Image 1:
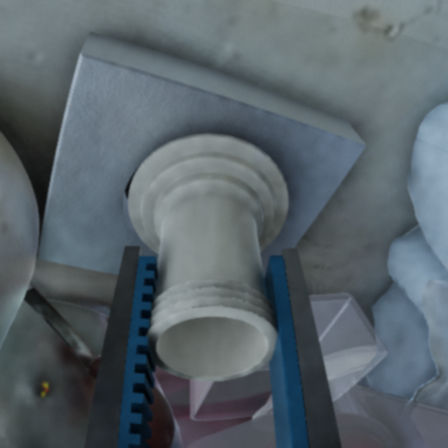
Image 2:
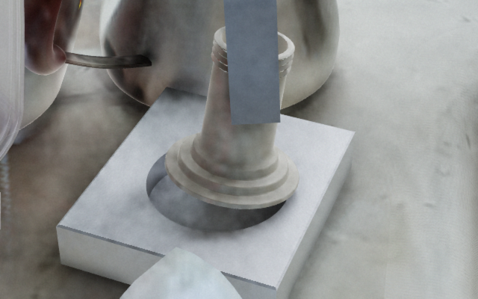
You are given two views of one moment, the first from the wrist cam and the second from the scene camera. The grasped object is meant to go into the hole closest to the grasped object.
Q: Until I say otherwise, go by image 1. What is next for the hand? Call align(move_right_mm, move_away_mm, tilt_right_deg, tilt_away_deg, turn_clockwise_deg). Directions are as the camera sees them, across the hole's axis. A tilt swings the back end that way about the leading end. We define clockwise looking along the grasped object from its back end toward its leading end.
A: align(-1.1, 5.0, 6, 9, 0)
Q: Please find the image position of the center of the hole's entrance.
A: (204,205)
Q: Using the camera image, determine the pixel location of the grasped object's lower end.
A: (208,206)
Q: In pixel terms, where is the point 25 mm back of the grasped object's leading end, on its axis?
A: (209,260)
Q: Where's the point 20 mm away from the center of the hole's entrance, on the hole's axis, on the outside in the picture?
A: (213,250)
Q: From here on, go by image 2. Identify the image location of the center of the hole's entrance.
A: (218,182)
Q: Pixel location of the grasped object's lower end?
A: (231,170)
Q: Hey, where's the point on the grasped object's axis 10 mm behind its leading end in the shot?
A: (235,147)
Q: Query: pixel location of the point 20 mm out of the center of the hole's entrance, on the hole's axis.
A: (218,140)
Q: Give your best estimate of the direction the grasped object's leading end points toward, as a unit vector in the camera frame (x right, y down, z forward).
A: [-0.15, 0.85, 0.51]
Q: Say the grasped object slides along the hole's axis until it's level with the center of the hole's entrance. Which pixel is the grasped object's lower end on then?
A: (231,183)
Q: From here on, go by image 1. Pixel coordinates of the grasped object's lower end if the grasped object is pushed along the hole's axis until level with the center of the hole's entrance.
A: (205,194)
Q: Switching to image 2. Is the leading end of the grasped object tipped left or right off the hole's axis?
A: left
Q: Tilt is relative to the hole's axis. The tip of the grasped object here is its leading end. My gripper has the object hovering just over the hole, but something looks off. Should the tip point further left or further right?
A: Further right.
